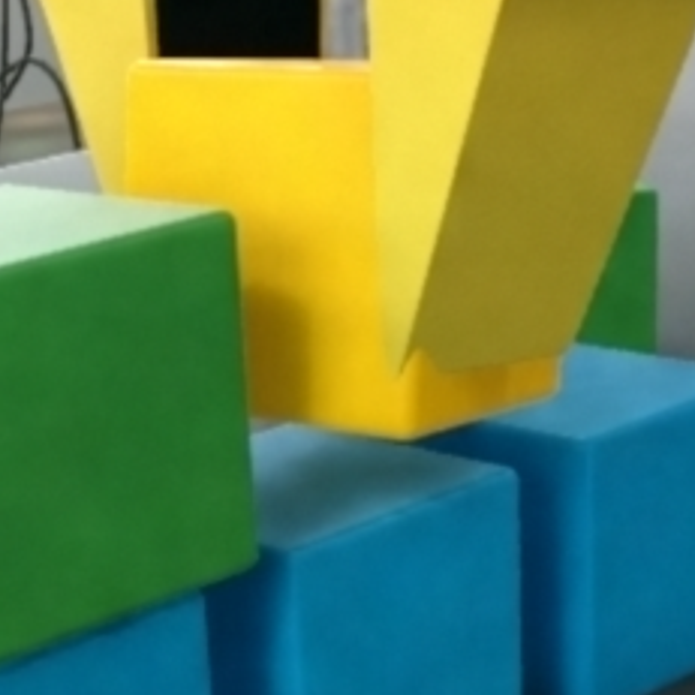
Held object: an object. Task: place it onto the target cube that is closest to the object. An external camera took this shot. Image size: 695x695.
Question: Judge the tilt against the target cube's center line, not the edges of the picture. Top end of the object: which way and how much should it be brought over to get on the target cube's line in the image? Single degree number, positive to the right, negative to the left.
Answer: -6°
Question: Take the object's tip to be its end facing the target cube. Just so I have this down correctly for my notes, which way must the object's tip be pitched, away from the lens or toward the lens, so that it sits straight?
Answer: Away
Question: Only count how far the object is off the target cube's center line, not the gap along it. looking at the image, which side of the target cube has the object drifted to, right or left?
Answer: right
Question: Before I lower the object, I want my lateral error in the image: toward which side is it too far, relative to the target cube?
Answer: The right.
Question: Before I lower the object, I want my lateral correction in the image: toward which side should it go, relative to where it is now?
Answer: The left.
